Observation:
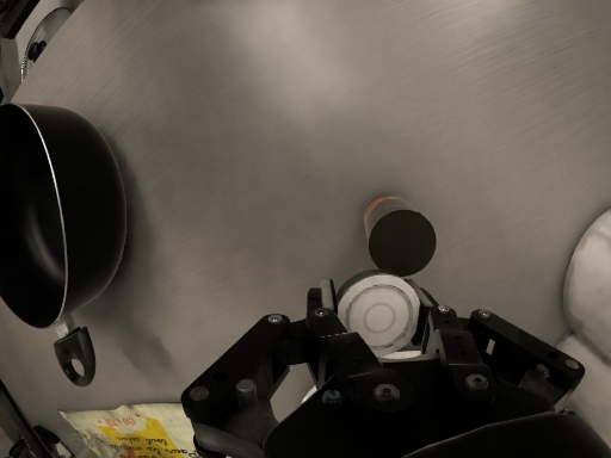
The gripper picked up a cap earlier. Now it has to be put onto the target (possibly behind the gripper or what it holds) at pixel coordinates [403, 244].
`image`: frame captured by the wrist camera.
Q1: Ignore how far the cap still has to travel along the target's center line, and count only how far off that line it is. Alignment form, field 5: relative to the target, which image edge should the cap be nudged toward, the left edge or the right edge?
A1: Right edge

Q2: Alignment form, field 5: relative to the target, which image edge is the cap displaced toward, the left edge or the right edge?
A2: Left edge

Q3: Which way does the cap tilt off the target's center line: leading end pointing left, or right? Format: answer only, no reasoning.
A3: Left

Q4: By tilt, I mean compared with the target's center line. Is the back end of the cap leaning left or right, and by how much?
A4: Right, 12°

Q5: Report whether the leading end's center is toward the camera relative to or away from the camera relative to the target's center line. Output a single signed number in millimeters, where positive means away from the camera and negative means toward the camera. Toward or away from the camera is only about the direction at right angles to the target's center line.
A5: +16

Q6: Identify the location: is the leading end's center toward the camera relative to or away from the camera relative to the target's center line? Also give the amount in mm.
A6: 16 mm away
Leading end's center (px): (373, 309)
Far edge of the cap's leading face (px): (383, 342)
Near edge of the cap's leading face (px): (361, 271)
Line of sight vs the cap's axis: 24 degrees
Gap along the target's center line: 36 mm
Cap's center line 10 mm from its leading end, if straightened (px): (374, 319)
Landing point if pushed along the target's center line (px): (370, 281)
